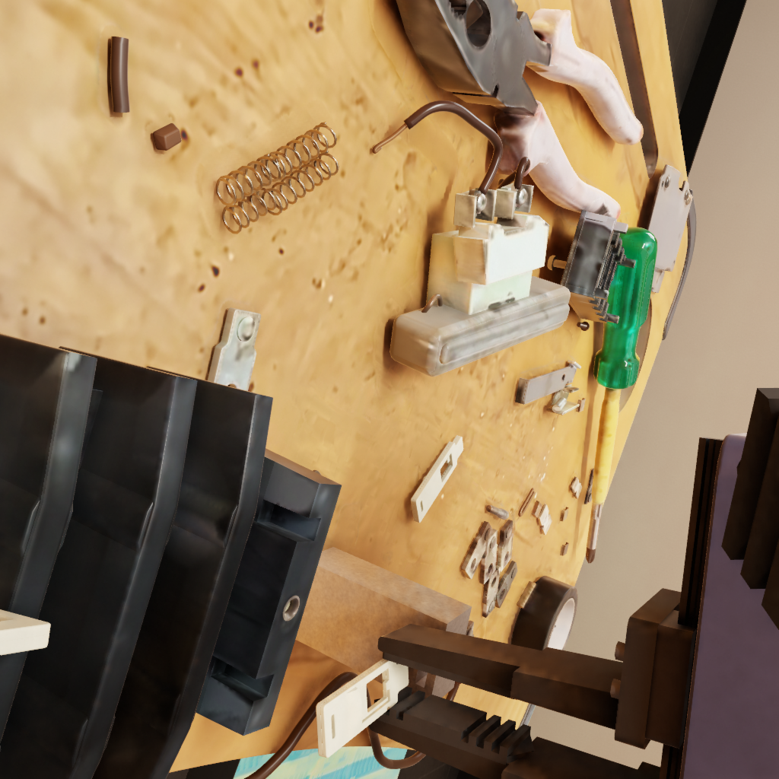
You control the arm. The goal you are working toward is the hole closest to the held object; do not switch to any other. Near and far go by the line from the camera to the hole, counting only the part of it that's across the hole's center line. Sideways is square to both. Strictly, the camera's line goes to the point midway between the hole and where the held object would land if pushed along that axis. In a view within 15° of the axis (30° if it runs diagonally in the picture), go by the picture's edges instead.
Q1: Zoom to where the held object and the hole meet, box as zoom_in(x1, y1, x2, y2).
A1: zoom_in(300, 610, 460, 770)
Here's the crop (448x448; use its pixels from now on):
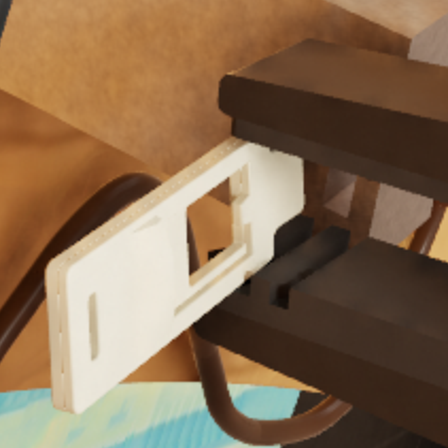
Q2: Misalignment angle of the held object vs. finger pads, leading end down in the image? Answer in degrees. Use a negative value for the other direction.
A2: -5.7
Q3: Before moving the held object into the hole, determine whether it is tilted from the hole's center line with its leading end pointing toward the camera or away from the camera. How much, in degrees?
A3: 0.7 degrees away
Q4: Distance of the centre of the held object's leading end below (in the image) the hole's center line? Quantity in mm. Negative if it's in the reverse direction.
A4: -1.9
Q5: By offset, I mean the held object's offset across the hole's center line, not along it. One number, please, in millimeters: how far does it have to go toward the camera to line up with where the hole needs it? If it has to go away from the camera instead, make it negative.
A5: -1.9 mm
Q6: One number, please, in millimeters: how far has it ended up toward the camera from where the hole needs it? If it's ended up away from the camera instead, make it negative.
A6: +1.9 mm
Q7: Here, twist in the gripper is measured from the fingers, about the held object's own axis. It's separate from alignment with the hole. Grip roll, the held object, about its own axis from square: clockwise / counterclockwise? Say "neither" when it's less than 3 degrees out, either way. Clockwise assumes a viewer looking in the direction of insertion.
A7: Counterclockwise
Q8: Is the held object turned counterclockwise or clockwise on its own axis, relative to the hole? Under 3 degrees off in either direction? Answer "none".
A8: Counterclockwise
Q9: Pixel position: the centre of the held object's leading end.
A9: (292, 167)
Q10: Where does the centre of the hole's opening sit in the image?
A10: (346, 153)
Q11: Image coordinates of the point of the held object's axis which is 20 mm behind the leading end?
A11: (183, 249)
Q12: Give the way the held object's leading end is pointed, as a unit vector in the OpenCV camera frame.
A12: [0.50, -0.06, 0.86]
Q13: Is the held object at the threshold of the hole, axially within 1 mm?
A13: No
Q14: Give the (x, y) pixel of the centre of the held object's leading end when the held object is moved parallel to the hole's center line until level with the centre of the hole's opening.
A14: (348, 127)
